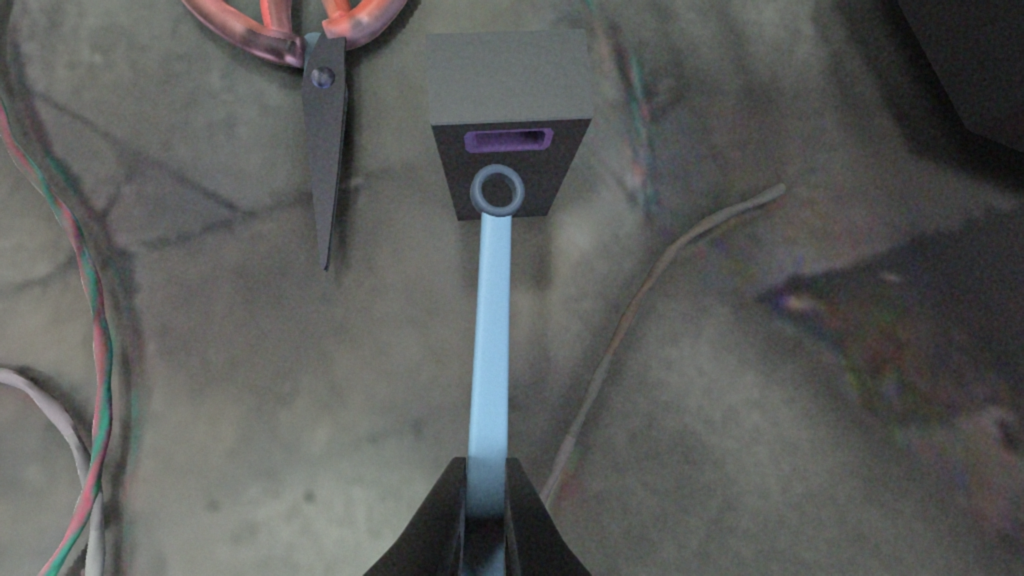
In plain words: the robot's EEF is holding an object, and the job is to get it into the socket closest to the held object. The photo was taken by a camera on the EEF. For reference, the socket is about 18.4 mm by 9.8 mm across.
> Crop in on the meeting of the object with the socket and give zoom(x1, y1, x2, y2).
zoom(330, 80, 650, 400)
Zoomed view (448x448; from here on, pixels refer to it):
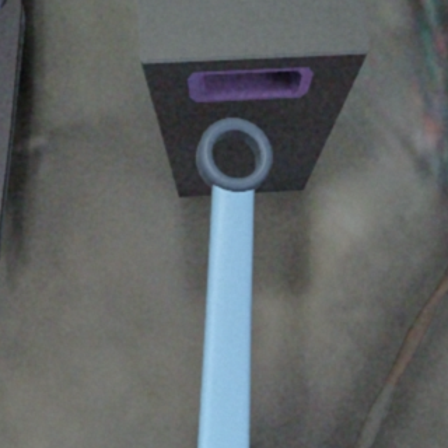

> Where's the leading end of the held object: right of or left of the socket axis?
left

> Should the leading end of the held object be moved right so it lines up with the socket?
yes

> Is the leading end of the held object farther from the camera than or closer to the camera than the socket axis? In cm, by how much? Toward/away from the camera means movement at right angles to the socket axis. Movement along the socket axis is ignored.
farther, 0.19 cm

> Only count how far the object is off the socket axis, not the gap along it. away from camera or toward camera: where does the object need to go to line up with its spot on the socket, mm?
toward camera, 1.9 mm

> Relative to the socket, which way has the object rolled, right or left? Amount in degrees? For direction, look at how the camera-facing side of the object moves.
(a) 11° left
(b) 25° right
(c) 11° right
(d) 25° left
c

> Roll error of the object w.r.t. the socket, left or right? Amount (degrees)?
right, 11°

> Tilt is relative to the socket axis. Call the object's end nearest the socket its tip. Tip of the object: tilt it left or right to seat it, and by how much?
Left by 6°

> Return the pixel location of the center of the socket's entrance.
x=249, y=85

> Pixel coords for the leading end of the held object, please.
x=235, y=121

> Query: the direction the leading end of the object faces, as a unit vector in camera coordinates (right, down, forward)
[0.03, -0.99, 0.10]

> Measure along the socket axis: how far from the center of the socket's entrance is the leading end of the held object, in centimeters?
0.58 cm

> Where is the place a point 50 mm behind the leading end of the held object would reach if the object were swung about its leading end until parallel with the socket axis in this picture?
x=255, y=395

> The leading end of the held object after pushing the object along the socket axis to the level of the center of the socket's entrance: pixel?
x=233, y=91

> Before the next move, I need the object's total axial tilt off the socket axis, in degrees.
6°
